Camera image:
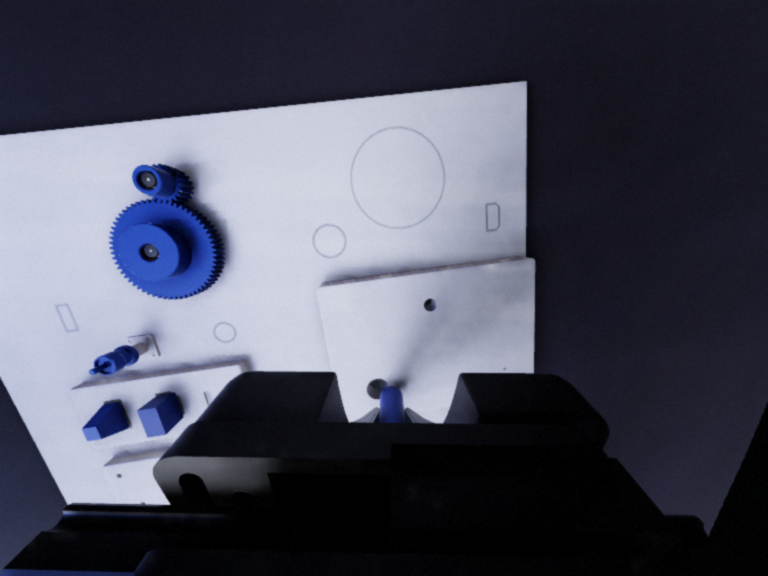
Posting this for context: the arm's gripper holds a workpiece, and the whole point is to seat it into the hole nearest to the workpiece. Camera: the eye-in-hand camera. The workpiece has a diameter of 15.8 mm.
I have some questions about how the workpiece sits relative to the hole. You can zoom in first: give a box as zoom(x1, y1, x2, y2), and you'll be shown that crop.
zoom(340, 350, 440, 450)
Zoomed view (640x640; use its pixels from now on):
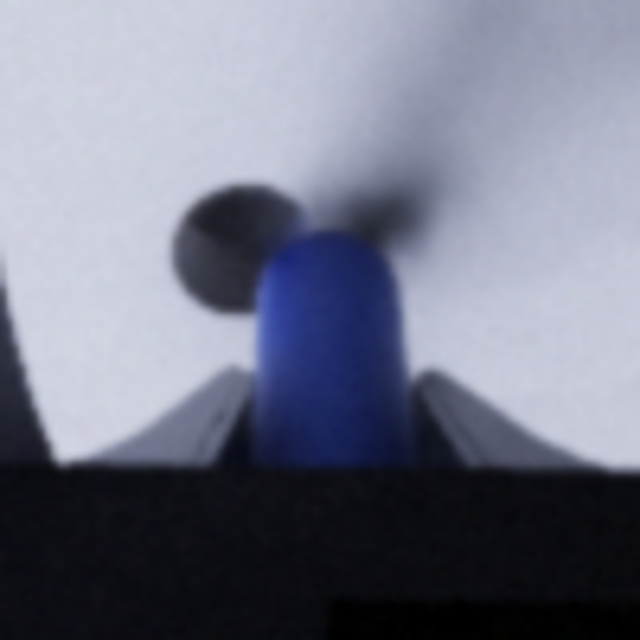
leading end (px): (329, 297)
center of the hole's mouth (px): (245, 251)
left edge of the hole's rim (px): (172, 261)
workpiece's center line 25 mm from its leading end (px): (332, 429)
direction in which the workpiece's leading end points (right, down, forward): [0.02, -0.05, 1.00]
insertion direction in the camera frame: [-0.07, -0.21, 0.98]
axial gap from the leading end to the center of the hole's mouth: 6 mm
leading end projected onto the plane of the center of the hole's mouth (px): (324, 261)
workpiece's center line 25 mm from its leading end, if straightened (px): (355, 468)
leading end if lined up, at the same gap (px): (248, 287)
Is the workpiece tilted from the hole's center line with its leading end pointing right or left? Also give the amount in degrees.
right, 4 degrees
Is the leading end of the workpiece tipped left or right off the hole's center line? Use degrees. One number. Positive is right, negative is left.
4
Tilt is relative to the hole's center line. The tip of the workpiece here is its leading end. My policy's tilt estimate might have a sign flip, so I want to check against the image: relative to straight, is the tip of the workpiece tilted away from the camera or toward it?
The tip is tilted away from the camera.
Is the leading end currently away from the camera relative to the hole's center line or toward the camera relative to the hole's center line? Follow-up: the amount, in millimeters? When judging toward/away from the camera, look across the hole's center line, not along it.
away, 3 mm
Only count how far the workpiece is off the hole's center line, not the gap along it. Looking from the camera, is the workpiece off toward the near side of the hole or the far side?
Far side
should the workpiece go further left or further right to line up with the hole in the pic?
further left
